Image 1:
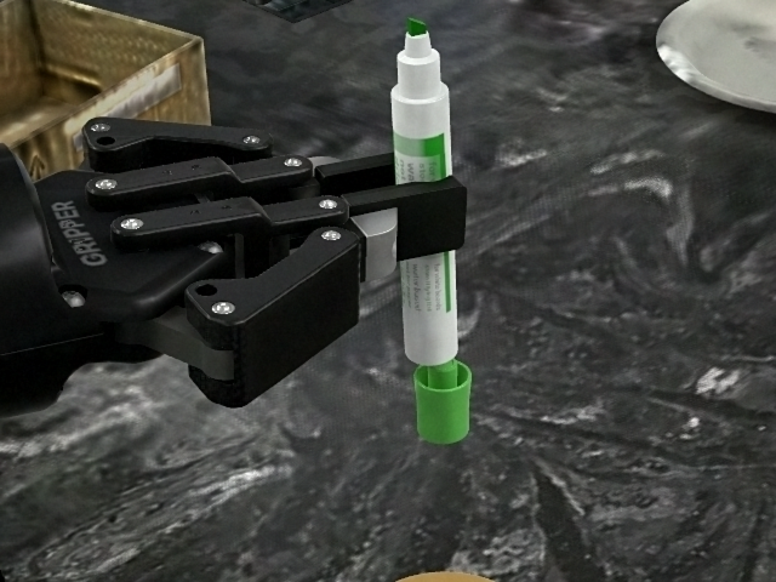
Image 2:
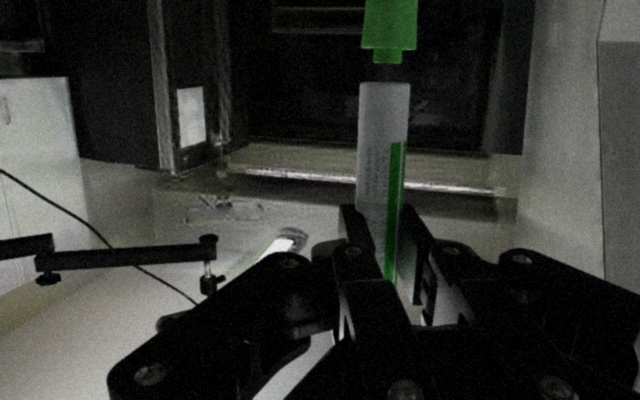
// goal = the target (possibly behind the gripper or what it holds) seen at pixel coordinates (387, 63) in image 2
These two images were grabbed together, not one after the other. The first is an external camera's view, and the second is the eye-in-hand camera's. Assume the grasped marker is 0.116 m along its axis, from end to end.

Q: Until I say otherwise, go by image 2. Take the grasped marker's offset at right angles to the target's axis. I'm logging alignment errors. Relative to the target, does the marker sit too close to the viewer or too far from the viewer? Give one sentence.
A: It sits too close to the viewer.

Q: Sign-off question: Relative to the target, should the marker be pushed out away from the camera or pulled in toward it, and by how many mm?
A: Out away from the camera, 4 mm

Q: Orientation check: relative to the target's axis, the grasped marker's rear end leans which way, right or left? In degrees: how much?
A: 1.0 degrees right

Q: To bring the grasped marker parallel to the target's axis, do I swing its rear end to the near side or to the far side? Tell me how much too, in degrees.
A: 0.7 degrees to the far side

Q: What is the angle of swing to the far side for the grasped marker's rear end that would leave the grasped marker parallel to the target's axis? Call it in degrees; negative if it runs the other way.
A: 0.7
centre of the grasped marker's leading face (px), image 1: [431, 351]
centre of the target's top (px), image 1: [442, 362]
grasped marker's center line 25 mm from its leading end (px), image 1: [428, 285]
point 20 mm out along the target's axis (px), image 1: [441, 311]
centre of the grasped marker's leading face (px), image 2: [385, 82]
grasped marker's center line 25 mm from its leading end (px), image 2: [381, 155]
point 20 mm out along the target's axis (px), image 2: [383, 121]
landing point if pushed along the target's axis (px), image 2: [386, 63]
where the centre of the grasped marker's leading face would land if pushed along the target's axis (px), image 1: [431, 367]
